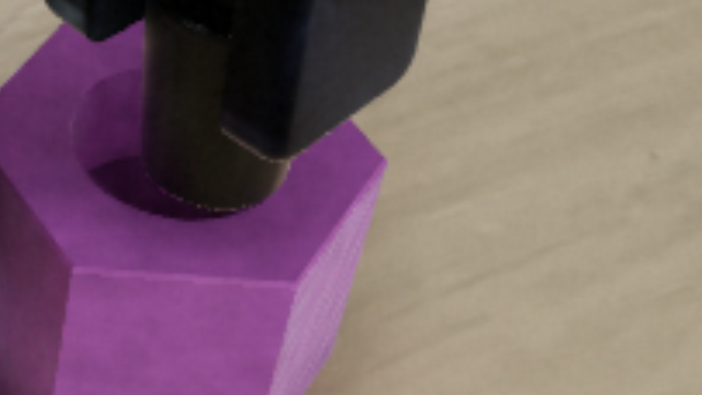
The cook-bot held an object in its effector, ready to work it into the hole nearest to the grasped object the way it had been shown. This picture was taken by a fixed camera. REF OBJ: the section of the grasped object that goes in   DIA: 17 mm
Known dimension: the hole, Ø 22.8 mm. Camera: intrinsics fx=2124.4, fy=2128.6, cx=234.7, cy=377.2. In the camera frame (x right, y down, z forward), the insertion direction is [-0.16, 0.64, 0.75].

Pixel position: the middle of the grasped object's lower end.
(213, 156)

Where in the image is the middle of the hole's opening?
(179, 140)

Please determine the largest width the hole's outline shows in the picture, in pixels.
220 px

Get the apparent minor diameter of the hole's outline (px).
150 px

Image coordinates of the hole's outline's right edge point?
(288, 163)

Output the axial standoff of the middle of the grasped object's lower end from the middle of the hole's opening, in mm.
5.2 mm

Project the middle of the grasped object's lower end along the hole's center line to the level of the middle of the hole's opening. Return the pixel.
(205, 193)

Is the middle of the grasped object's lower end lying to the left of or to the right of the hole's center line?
Right

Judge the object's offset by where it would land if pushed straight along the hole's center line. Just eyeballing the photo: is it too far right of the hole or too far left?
It's too far right.

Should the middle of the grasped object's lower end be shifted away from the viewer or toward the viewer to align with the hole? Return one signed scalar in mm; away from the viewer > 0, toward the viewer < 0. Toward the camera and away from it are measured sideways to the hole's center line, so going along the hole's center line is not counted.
6.9

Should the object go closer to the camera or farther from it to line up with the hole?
Farther
